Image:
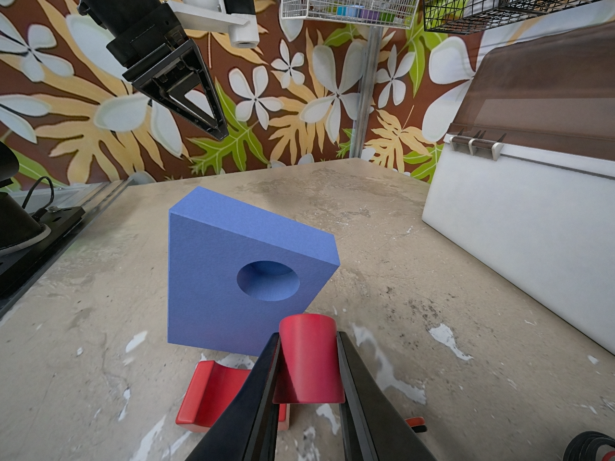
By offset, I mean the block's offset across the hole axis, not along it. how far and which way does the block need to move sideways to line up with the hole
22 mm left
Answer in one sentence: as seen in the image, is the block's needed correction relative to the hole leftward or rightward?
Its needed correction is leftward.
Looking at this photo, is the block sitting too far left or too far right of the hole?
It's sitting too far right.
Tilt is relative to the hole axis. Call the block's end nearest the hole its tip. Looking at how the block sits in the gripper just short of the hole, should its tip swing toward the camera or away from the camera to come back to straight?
Its tip should swing 11° away from the camera.
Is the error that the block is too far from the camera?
Yes
